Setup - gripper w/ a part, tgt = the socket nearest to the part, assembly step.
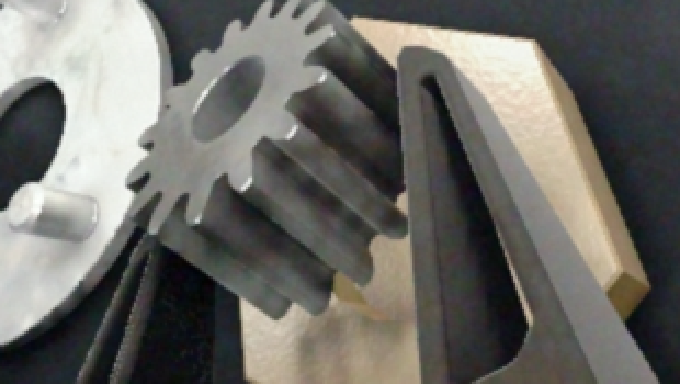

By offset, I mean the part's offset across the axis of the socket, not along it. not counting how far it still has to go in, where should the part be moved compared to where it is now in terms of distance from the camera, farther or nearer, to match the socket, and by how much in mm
farther, 9.3 mm
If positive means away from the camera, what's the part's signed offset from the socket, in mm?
-9.3 mm
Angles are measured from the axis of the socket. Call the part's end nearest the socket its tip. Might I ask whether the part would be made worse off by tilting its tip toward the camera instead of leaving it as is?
Yes
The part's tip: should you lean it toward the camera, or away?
away
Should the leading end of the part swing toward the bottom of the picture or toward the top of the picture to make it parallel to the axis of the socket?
up
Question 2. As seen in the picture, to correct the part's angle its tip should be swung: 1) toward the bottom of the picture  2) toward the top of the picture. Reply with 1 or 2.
2
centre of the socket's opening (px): (392, 204)
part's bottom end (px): (331, 187)
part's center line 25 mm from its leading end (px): (228, 99)
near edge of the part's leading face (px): (422, 209)
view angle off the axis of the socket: 26°
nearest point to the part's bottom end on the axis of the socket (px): (291, 161)
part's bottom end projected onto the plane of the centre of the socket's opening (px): (428, 226)
